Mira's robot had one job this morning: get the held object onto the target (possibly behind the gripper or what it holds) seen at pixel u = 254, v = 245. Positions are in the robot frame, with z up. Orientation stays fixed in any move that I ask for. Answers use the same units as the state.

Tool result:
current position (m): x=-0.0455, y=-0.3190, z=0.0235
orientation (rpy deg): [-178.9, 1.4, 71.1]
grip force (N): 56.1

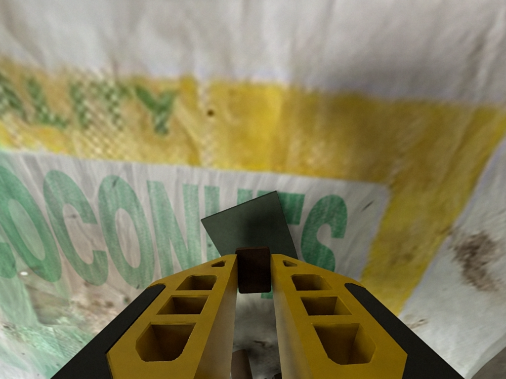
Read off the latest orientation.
[-178.9, 1.4, 71.1]

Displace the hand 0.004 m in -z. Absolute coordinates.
x=-0.0455, y=-0.3190, z=0.0195

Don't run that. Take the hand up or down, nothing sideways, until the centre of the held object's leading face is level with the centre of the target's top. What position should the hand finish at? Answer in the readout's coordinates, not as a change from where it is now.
x=-0.0455, y=-0.3190, z=-0.0006
